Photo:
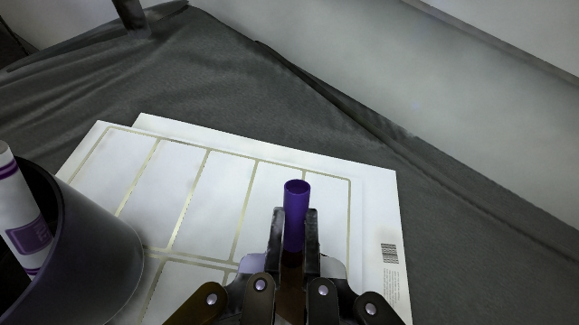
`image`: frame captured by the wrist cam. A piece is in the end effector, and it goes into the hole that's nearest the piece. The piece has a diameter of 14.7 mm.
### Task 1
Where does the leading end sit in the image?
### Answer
[293, 242]

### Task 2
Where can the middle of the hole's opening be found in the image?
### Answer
[292, 257]

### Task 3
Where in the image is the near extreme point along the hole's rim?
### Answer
[292, 268]

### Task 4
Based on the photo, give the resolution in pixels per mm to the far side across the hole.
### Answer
1.3

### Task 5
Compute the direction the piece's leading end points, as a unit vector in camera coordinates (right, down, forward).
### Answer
[-0.04, 0.86, 0.51]

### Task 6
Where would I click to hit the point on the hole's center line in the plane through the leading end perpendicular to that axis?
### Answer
[292, 252]

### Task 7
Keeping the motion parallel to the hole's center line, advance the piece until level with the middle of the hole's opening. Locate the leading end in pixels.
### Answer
[293, 247]

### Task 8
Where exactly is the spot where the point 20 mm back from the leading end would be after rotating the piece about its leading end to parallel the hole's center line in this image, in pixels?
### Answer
[292, 216]

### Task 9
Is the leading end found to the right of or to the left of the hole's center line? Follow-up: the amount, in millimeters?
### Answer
right, 0.7 mm

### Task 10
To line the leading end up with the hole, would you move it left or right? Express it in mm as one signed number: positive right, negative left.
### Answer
-0.7

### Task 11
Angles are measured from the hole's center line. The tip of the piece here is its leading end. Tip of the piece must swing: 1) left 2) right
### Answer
2

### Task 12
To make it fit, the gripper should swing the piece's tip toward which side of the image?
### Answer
Right

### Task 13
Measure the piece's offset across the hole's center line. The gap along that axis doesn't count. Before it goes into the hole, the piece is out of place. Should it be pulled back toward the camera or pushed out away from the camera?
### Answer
Pulled back

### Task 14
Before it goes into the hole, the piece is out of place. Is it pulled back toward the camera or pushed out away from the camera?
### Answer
Pushed out

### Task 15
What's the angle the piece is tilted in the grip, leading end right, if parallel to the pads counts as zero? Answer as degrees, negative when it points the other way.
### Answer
0

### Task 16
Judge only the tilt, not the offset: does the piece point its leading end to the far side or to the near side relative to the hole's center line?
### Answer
far side

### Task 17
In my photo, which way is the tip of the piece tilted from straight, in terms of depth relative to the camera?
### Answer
Away from the camera
